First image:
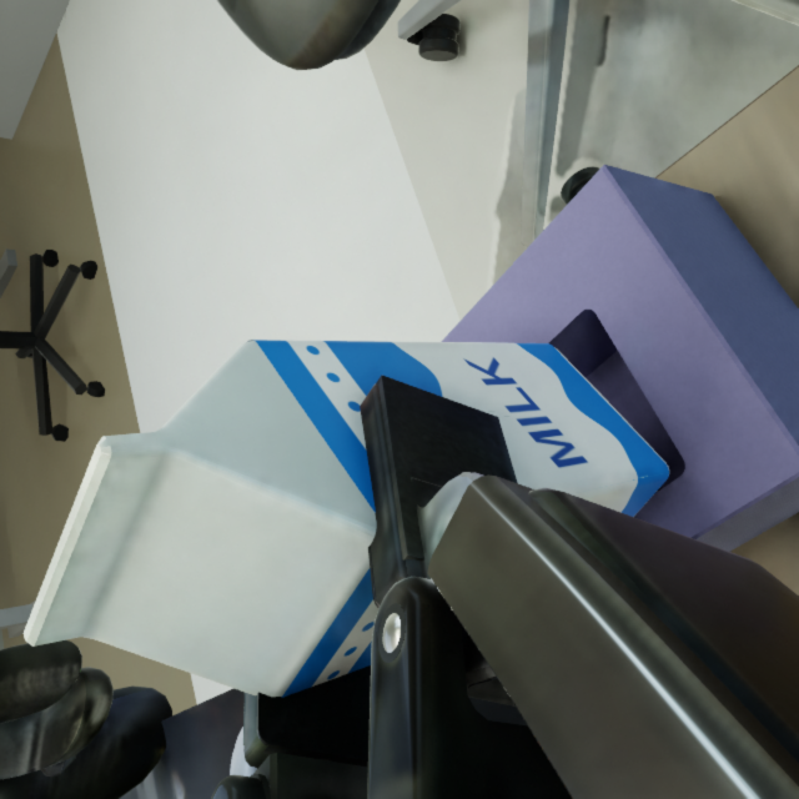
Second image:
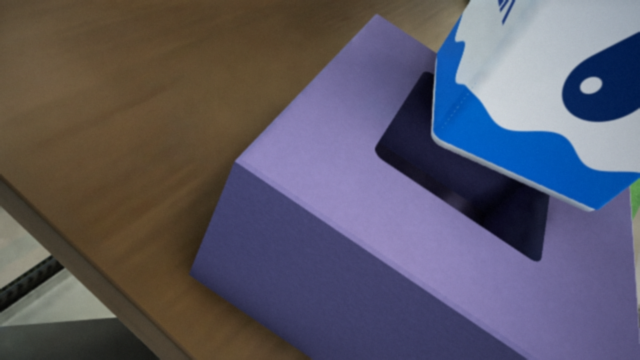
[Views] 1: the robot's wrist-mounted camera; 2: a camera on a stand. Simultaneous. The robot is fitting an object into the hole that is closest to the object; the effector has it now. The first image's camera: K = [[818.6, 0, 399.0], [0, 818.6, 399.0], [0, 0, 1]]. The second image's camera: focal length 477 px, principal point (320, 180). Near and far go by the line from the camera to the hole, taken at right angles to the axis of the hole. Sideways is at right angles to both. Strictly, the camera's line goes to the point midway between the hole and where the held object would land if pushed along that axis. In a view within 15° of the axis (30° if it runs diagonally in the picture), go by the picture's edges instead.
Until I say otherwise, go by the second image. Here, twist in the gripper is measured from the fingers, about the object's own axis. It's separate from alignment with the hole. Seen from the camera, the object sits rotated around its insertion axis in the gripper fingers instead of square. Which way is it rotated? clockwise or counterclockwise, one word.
counterclockwise

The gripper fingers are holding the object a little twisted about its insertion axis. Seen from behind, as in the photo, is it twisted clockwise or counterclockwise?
Counterclockwise

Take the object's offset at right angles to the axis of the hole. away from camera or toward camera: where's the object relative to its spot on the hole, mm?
away from camera, 6 mm

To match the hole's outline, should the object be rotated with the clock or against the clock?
with

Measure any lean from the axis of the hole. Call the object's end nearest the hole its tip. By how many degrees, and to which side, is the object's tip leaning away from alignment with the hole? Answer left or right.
3.1 degrees, right

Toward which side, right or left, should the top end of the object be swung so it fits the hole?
right

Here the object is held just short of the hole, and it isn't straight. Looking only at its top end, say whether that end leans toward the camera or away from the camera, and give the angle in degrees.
Away from the camera, 2.2°

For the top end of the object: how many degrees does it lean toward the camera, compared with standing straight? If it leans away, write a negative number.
-2.2°

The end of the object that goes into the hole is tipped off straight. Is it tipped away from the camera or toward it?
toward
